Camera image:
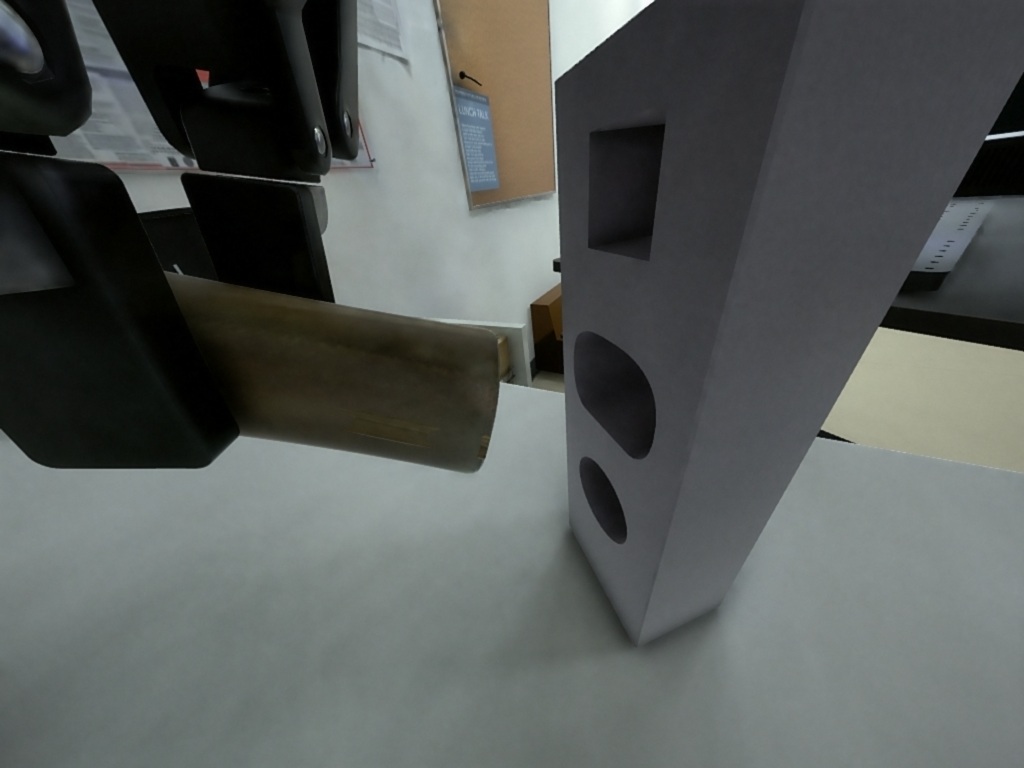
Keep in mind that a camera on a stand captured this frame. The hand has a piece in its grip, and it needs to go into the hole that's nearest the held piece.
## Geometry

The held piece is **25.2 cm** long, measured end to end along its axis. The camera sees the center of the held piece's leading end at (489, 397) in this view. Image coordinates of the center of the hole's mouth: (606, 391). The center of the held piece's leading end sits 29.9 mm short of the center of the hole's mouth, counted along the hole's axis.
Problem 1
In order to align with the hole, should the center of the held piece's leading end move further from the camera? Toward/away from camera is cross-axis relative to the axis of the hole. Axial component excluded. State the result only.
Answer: yes
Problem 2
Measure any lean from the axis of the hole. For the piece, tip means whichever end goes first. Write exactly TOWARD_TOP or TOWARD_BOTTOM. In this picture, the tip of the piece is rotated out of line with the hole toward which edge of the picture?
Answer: TOWARD_BOTTOM
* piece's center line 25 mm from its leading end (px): (371, 379)
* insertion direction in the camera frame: [0.94, -0.26, 0.20]
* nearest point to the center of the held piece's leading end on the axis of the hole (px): (495, 425)
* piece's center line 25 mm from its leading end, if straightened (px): (374, 430)
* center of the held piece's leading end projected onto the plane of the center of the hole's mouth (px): (607, 364)
